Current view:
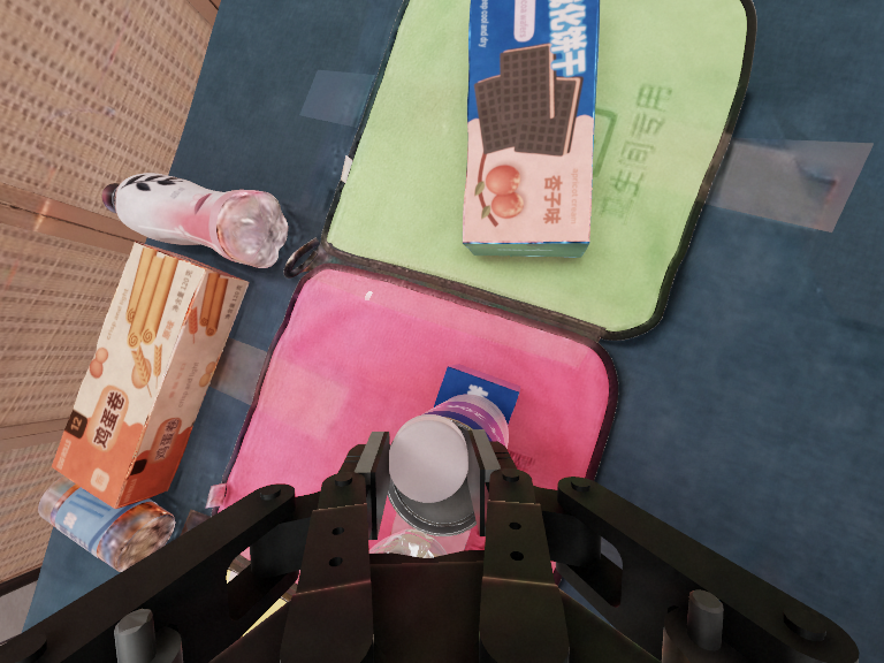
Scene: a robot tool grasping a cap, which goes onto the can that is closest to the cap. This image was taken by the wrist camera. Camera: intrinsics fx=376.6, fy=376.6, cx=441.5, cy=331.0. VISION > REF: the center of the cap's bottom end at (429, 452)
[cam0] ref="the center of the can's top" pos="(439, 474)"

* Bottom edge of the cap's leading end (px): (429, 490)
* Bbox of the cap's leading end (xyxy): [391, 414, 466, 490]
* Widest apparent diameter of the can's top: 101 px
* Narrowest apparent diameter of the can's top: 92 px
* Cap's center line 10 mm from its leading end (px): (428, 458)
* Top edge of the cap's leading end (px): (429, 414)
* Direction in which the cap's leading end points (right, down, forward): [-0.01, 0.05, 1.00]
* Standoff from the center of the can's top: 6.7 mm
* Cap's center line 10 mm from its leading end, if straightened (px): (423, 458)
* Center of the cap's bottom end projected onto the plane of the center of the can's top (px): (433, 448)

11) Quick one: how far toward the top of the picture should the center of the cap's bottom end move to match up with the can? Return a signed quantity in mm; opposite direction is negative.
-11.3

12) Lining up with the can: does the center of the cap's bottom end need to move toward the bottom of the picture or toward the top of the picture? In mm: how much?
Down, 11.3 mm

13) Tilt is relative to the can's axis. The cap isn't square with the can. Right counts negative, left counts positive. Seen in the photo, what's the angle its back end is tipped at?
-13°
